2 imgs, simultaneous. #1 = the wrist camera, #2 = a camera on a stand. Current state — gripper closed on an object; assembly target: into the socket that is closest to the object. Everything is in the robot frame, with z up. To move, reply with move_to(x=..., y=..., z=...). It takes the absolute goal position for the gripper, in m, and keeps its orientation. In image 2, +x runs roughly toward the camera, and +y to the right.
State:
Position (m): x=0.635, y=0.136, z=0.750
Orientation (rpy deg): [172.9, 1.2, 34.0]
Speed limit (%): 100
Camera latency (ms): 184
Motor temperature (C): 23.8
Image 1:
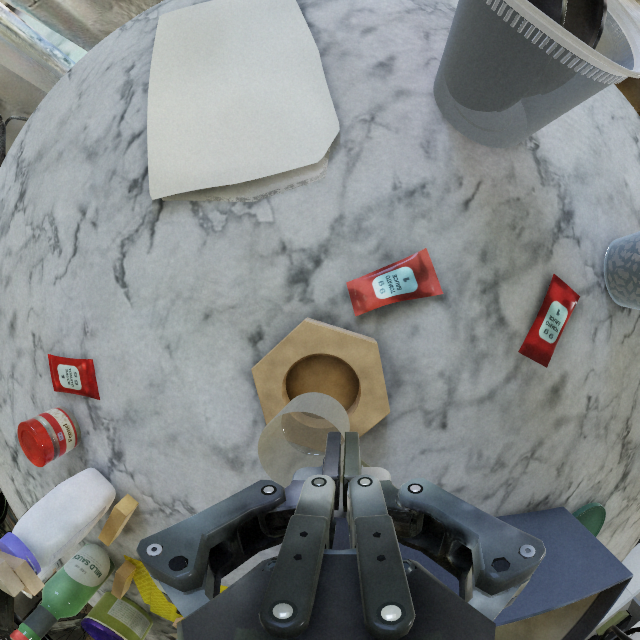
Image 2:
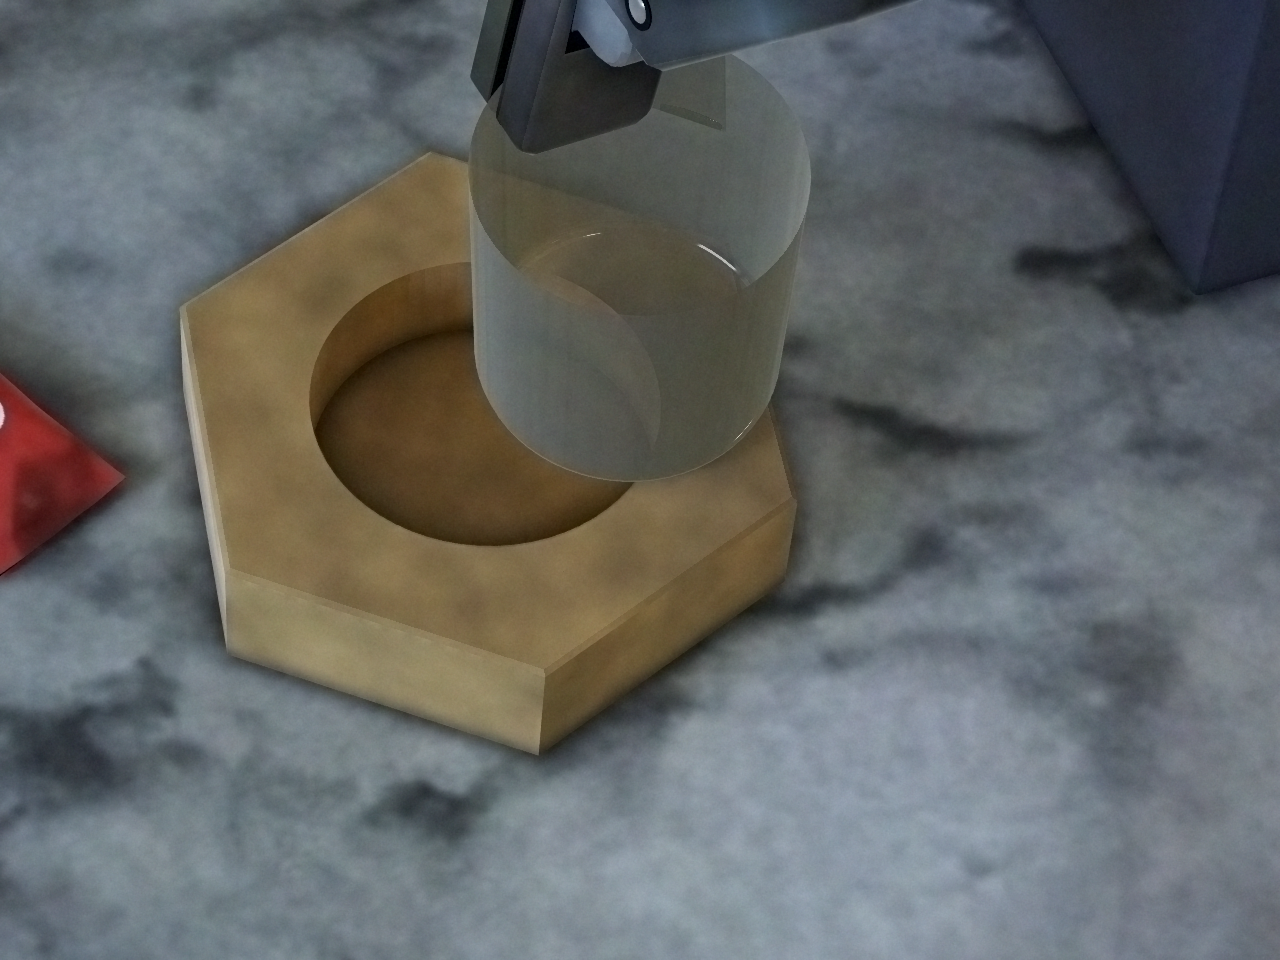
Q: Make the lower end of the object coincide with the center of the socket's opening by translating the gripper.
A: move_to(x=0.643, y=0.117, z=0.747)
